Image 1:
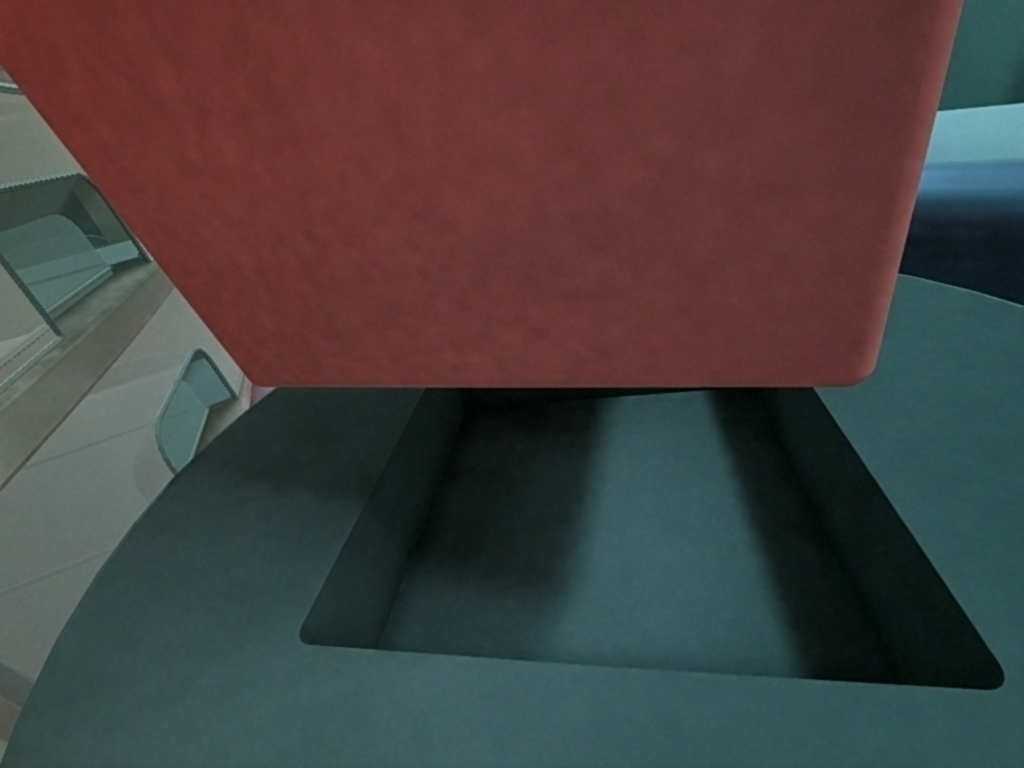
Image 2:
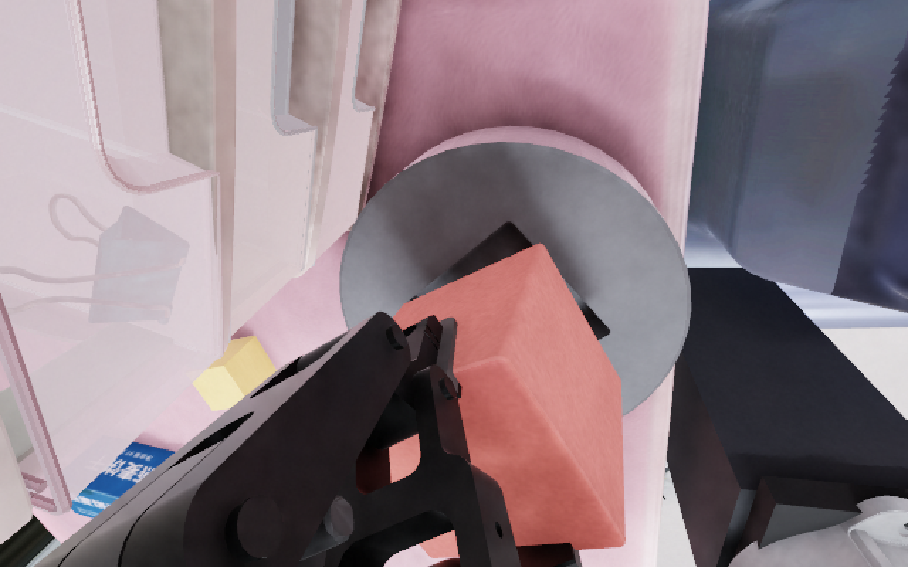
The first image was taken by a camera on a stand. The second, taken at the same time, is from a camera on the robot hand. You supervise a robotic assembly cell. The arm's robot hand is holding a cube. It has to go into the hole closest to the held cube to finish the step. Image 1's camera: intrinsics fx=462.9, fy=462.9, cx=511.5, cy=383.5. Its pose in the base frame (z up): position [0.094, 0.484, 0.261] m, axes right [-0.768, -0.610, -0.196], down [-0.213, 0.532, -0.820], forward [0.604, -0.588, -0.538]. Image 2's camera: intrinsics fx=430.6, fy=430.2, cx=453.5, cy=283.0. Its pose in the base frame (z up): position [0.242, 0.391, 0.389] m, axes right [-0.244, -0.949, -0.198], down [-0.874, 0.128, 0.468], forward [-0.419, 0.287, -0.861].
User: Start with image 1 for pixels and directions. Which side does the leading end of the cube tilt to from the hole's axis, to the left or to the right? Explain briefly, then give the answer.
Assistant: Leading end at (552, 247)
20 mm back along its center line: (519, 107)
If it were straight, that would be at (530, 103)
The difference has a component of 11.1 px to the left
At about 7.53 px/mm, that's 11.1 / 7.53 = 1.5 mm
Its tail end leans asin(1.5 / 20) = 4° that way, so its leading end points to the right
=> right
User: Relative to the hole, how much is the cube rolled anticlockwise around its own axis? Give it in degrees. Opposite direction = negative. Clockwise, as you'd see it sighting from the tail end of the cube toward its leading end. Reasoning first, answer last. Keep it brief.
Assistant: Across its leading end, its midline runs from (378, 271) to (809, 213)
Matched to the hole, that would run from (362, 289) to (796, 194)
So it's rolled about 11° clockwise
=> -11
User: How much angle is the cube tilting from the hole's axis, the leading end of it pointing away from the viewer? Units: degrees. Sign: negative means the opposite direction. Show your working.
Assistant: If it were straight, the cube would be seen about 73° from end-on
It's seen about 68° from end-on
Its tail end leans 73 - 68 = 5° toward the viewer, so its leading end points away from the viewer
=> 5
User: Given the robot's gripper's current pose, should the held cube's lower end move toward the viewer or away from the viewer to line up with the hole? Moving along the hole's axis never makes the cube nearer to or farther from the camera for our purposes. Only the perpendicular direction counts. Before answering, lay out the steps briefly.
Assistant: Image 1: leading end at (552, 247), hole at (591, 434)
Image 2: leading end at (506, 341), hole at (500, 320)
Let g be the gap along the axis, d the offset away from image 1's camera, and s the offset to the right in image 1
s ≈ -2.0 mm
In image 1 it looks 29.8 mm out along the axis: 0.76 g + 0.65 d + 0.01 s = 29.8
In image 2 it looks 8.2 mm out along the axis: 0.55 g - 0.7 d + 0.46 s = 8.2
Solving: g = 30.1 mm, d = 10.6 mm
=> toward
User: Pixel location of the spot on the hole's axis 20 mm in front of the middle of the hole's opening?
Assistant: (578, 332)
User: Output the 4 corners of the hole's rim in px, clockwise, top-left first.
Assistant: (446, 346), (762, 312), (1017, 691), (289, 650)
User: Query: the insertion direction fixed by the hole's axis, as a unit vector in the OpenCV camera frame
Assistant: [0.20, 0.82, 0.54]
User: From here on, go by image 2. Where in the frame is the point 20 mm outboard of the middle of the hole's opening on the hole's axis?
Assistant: (496, 343)
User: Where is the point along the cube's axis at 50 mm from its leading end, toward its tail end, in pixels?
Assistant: (477, 428)
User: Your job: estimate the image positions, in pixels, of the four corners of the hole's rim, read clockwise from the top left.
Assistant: (398, 309), (509, 218), (612, 332), (494, 400)
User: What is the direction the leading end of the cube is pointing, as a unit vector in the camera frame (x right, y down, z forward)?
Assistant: [0.30, -0.47, 0.83]
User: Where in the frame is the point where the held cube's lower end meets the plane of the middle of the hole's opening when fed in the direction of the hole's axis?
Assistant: (512, 305)
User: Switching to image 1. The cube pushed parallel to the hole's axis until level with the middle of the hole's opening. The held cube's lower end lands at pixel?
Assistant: (575, 400)
